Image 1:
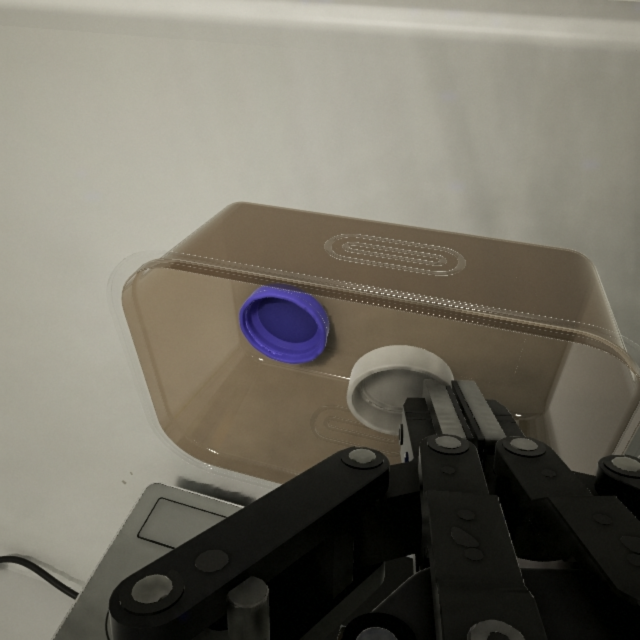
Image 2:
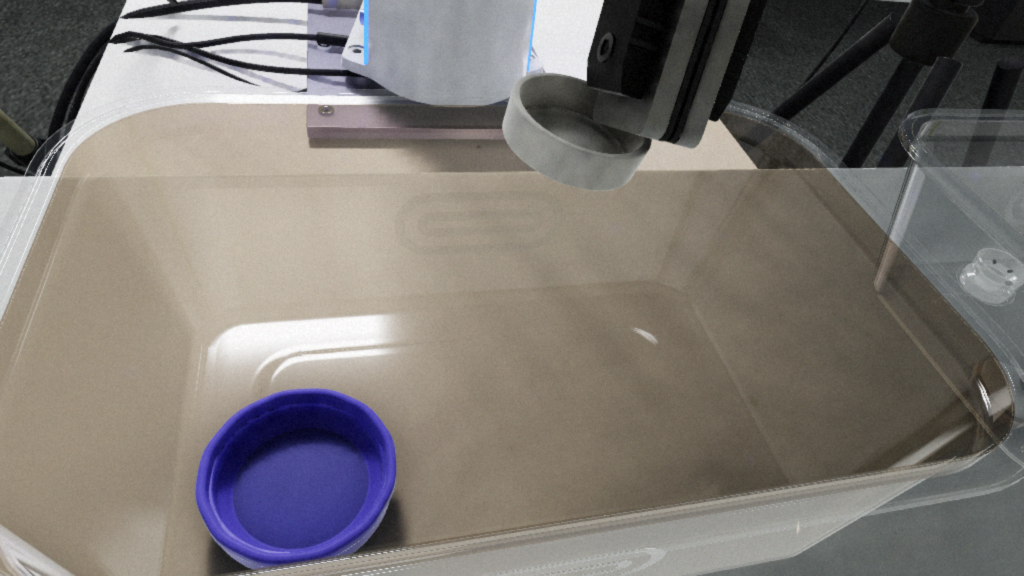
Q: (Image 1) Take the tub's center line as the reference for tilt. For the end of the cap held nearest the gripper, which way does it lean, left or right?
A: right

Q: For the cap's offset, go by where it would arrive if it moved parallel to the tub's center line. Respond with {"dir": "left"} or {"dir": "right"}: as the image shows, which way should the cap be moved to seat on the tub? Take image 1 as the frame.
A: {"dir": "left"}

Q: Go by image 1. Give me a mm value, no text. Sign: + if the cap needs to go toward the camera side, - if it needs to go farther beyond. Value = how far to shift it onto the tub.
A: -30.2
